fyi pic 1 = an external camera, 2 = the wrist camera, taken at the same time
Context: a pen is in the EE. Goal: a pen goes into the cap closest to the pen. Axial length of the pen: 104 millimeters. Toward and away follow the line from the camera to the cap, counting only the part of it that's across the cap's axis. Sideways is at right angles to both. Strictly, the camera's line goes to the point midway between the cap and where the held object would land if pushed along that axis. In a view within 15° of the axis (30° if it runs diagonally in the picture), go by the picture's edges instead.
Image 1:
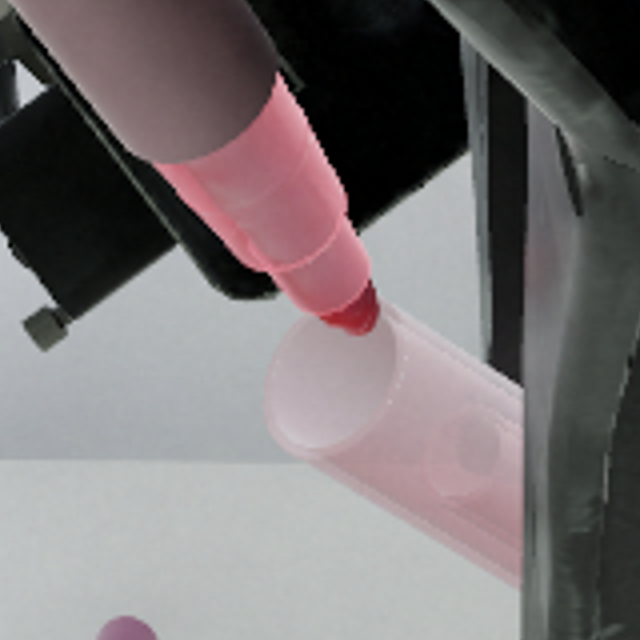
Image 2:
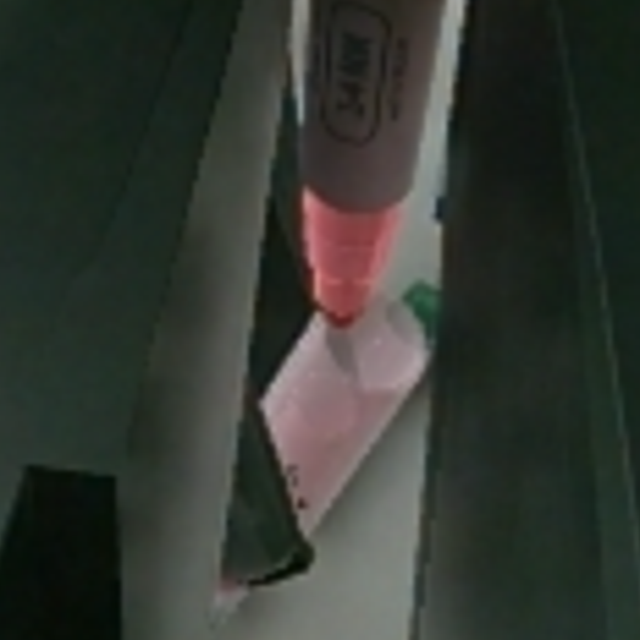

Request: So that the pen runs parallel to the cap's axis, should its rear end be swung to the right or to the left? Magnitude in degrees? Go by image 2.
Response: 14 degrees right
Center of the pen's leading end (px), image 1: (367,325)
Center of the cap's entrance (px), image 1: (332,373)
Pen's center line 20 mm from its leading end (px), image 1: (241,150)
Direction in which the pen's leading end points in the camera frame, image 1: [0.37, 0.51, 0.78]
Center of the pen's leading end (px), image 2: (338,324)
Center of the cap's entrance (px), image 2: (372,338)
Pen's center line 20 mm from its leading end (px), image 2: (351,209)
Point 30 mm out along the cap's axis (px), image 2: (479,179)
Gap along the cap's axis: 0.8 mm
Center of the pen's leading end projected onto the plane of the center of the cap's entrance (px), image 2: (335,328)
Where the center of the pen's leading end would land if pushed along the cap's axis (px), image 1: (373,330)
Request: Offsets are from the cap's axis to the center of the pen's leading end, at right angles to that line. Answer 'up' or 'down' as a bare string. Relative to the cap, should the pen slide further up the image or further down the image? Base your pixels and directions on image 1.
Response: down
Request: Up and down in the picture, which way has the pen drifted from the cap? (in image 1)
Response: Up
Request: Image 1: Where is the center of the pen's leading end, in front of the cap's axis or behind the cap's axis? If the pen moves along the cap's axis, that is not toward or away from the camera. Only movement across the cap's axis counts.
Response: In front
